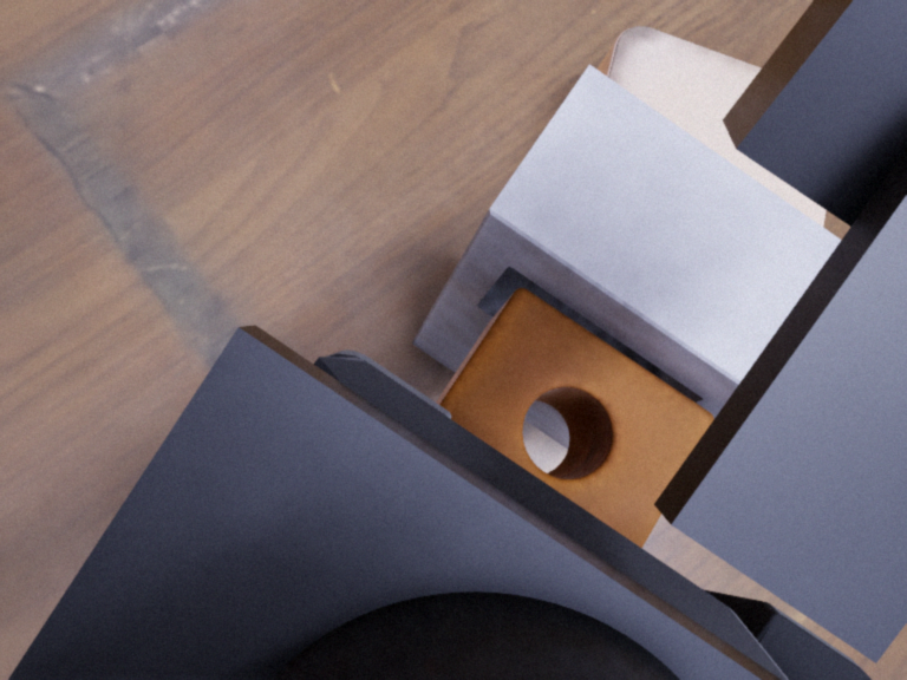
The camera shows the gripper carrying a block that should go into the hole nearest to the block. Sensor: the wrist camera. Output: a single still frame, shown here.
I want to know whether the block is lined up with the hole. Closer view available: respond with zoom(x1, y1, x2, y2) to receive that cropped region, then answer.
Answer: zoom(430, 90, 900, 560)
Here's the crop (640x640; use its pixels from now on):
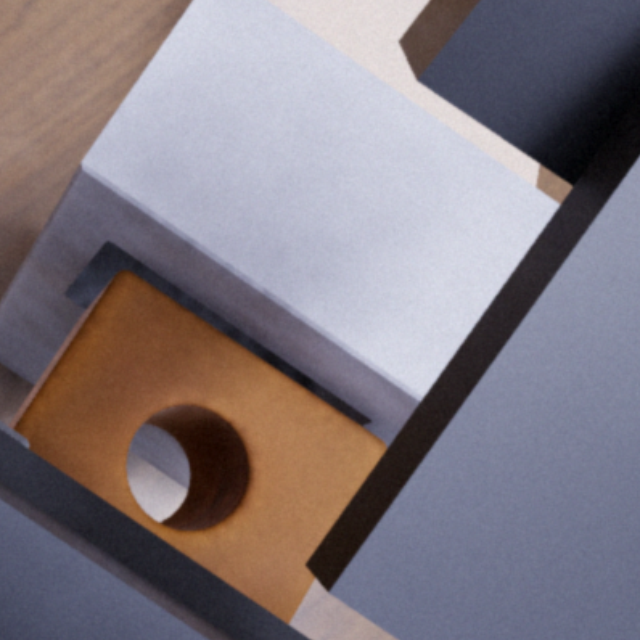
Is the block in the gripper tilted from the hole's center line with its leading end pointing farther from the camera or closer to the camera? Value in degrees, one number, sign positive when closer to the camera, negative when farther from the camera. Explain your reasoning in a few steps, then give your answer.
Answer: If it were straight, the block would be seen about 71° from end-on
It's seen about 74° from end-on
Its tail end leans 74 - 71 = 3° farther from the camera, so its leading end points closer to the camera
Answer: +3
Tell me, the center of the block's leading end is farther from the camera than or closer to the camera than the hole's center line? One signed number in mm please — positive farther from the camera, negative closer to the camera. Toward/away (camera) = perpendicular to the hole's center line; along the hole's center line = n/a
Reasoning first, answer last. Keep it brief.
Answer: Leading end at [224, 369], hole at [203, 352]
Gap along the axis ≈ 1.7 mm
Pushed straight in, it lands at [229, 362]
Its miss has a component of 4.3 px closer to the camera
Scale that way ≈ 1.79 px/mm
Offset = 4.3 / 1.79 = 2.4 mm
Answer: -2.4
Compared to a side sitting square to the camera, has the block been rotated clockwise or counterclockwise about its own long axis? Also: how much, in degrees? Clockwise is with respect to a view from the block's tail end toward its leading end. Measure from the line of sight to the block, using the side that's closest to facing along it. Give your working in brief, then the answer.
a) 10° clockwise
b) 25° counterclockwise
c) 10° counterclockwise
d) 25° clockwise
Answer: Across its leading end, its midline runs from [103, 288] to [346, 451]
Square to the camera, that would run from [100, 294] to [355, 448]
So it's rolled about 10° clockwise
Answer: a
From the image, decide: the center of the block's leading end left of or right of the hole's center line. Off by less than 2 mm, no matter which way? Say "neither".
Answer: Right
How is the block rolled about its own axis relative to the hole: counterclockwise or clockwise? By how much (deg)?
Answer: 2° counterclockwise
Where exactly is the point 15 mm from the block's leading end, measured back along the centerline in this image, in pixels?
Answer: [182, 437]
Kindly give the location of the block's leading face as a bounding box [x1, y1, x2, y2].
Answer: [86, 263, 393, 456]
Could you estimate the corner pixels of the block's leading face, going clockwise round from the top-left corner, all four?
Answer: [123, 263], [393, 445], [307, 456], [86, 308]
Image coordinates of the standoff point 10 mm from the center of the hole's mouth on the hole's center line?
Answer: [177, 395]
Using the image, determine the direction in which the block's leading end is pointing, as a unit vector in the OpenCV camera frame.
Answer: [0.55, -0.81, 0.19]
